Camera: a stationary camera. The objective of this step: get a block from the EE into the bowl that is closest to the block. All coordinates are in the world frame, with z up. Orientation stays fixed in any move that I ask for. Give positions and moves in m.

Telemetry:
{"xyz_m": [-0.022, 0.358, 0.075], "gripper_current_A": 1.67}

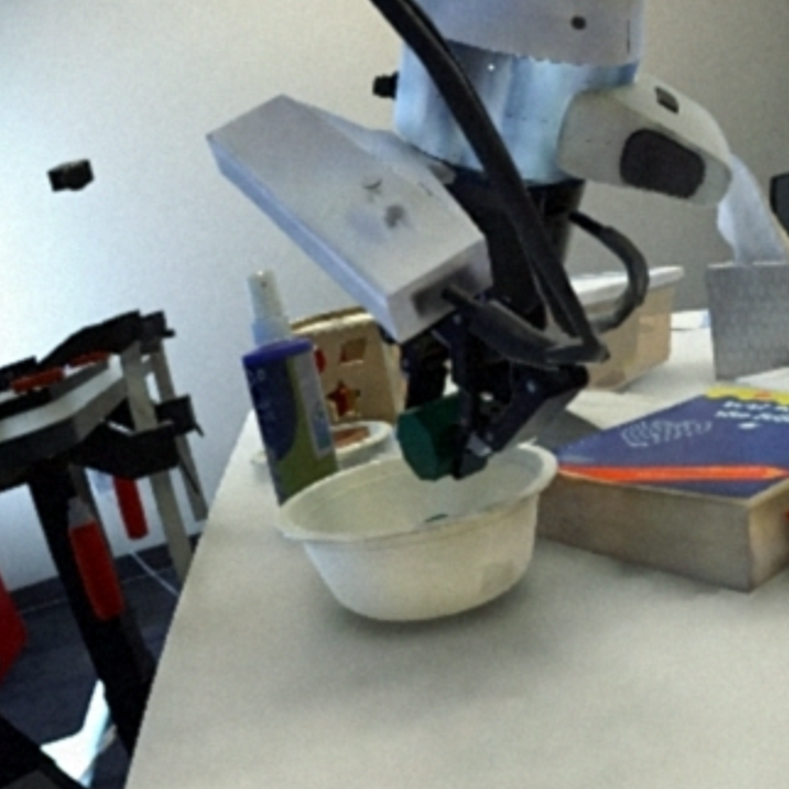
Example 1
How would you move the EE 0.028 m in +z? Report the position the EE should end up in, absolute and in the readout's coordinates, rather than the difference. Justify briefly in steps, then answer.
Now at [-0.022, 0.358, 0.075]
Move by [0.000, 0.000, 0.028]
x: -0.022 + 0.000 = -0.022
y: 0.358 + 0.000 = 0.358
z: 0.075 + 0.028 = 0.103
=> [-0.022, 0.358, 0.103]

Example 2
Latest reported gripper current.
1.67 A
